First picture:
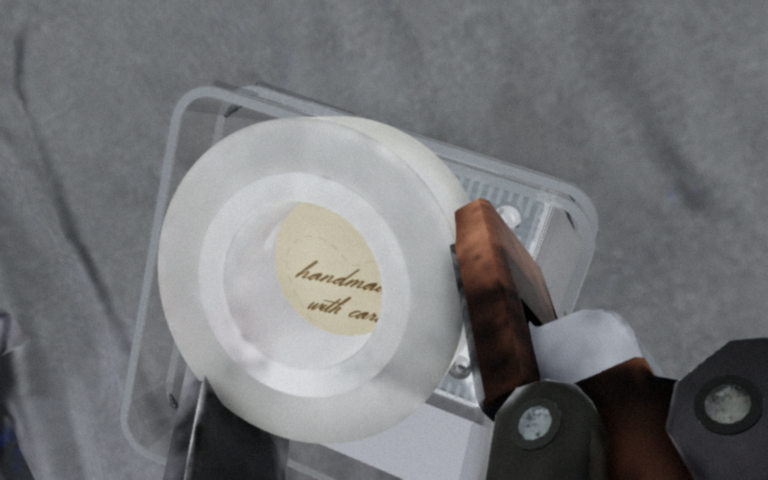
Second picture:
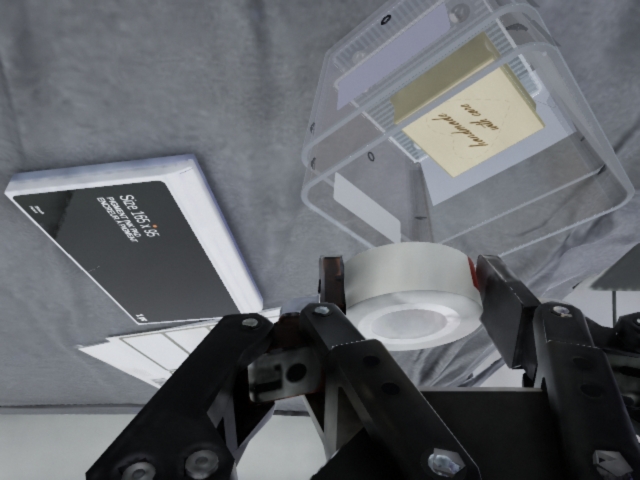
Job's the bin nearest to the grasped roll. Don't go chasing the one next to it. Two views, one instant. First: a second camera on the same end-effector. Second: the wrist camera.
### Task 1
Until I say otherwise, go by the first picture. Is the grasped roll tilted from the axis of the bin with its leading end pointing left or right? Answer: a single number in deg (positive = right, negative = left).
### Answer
0.8
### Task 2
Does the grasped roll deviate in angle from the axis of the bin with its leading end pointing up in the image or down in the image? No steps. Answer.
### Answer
Down
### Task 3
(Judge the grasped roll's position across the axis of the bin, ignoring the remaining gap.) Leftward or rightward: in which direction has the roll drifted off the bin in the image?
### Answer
Rightward
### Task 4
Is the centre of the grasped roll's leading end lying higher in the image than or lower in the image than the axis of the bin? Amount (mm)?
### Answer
Higher, 27 mm
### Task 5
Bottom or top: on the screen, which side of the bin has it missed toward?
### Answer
top
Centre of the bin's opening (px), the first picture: x=325, y=343
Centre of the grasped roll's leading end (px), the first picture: x=342, y=263
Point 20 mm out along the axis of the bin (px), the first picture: x=289, y=376
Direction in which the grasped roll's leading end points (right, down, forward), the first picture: [0.31, -0.17, 0.94]
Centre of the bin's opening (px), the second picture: x=468, y=197
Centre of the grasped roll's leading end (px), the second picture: x=402, y=278
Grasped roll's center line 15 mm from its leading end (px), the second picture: x=407, y=314
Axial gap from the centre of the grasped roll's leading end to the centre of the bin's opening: 28 mm
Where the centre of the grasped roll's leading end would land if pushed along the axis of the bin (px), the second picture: x=394, y=221
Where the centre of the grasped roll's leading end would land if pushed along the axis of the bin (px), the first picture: x=387, y=233
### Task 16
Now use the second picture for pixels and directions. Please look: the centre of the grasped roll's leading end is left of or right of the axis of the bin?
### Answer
Left
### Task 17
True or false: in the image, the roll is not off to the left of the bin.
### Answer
False
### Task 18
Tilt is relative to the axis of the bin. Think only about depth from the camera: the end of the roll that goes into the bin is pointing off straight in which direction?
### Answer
Toward the camera
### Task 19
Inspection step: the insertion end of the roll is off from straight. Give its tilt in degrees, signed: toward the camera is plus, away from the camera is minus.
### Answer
1.9°
